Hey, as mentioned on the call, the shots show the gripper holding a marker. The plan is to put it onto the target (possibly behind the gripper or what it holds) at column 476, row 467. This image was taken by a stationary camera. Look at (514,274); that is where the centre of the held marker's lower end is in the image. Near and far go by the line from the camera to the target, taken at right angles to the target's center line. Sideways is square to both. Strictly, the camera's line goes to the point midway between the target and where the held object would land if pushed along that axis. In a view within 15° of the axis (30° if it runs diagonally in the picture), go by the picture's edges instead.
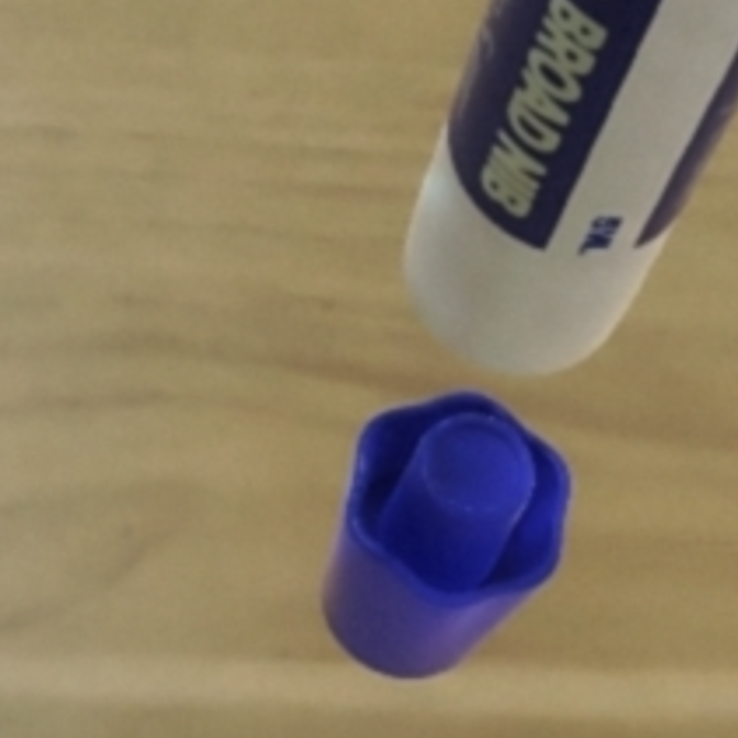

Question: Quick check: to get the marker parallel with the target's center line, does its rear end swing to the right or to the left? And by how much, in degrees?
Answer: right, 1 degree
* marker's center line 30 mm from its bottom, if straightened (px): (630,39)
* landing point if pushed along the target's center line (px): (458,387)
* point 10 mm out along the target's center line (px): (506,411)
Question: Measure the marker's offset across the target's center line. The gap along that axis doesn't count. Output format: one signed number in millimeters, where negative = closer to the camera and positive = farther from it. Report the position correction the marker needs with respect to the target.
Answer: -5.7
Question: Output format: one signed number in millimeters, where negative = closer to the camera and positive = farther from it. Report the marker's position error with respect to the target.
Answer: 5.7
